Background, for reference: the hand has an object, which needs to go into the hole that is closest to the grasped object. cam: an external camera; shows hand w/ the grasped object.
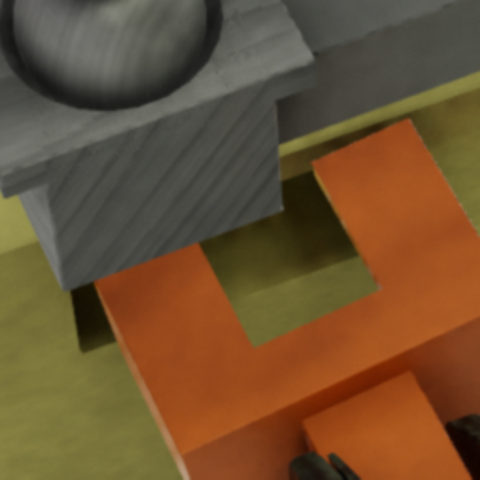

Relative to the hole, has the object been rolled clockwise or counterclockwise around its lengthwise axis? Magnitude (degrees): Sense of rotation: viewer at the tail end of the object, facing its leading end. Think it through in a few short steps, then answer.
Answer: Across its leading end, its midline runs from x=103, y=308 to x=420, y=163
Matched to the hole, that would run from x=100, y=295 to x=423, y=177
So it's rolled about 7° counterclockwise
So: counterclockwise, 7°
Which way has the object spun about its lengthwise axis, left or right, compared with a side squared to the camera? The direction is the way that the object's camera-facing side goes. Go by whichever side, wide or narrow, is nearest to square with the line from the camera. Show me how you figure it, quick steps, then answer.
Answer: Across its leading end, its midline runs from x=103, y=308 to x=420, y=163
Square to the camera, that would run from x=109, y=319 to x=416, y=152
So it's rolled about 6° right
So: right
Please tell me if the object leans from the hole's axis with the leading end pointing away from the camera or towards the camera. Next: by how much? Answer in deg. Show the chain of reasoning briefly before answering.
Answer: If it were straight, the object would be seen about 57° from end-on
It's seen about 52° from end-on
Its tail end leans 57 - 52 = 5° towards the camera, so its leading end points away from the camera
So: away, 5°
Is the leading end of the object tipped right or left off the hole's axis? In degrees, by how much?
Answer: left, 2°
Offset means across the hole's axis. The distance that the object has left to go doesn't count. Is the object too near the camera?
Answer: Yes
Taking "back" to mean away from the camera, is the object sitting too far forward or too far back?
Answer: too far forward
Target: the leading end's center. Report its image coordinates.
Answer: x=263, y=235
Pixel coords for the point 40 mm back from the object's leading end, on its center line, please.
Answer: x=379, y=449
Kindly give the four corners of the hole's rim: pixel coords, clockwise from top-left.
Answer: x=64, y=256, x=411, y=135, x=413, y=236, x=80, y=354
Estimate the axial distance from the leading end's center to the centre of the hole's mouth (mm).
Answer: 6.0 mm
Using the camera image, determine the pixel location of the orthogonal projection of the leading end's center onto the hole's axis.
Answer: x=260, y=278
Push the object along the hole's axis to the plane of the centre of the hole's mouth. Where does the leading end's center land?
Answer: x=247, y=203
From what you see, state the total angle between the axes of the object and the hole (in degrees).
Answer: 5°
